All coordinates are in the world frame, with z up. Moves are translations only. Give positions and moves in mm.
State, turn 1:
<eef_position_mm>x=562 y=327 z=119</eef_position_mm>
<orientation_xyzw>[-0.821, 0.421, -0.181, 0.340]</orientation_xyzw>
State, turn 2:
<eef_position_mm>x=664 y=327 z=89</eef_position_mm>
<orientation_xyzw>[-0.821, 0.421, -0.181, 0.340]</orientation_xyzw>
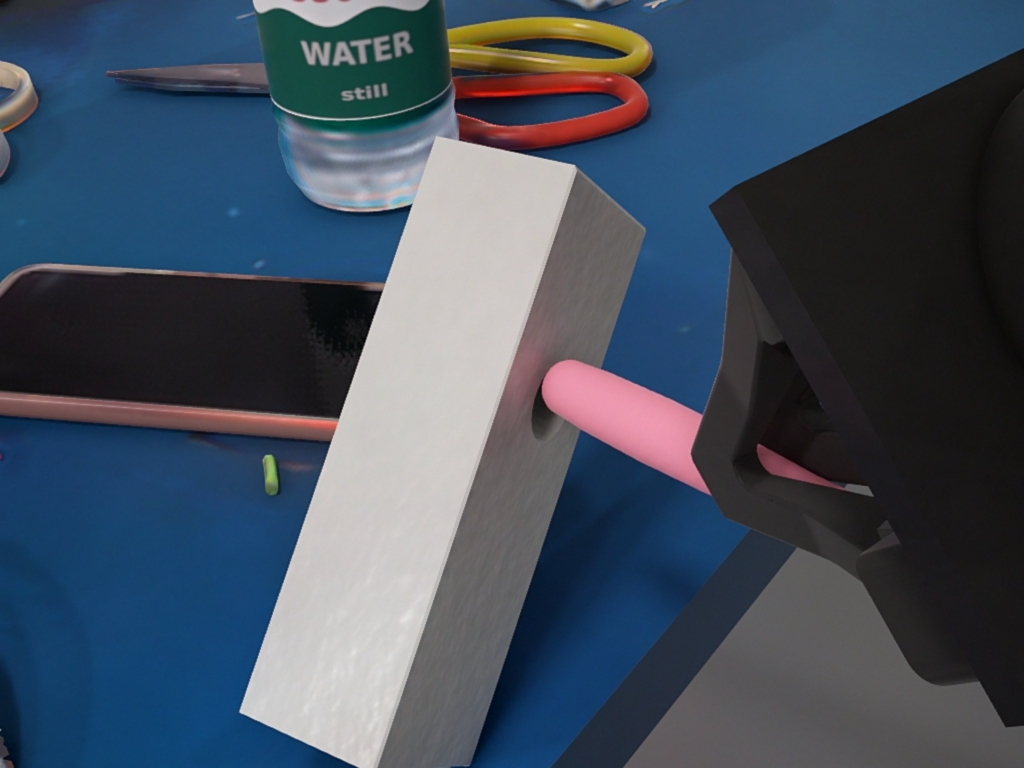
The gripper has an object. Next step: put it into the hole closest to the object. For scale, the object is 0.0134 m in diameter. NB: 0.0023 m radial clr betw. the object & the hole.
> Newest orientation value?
[-0.821, 0.421, -0.181, 0.340]
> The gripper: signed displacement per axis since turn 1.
x=102 y=0 z=-30
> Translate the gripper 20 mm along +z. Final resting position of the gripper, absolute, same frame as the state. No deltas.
x=664 y=327 z=109
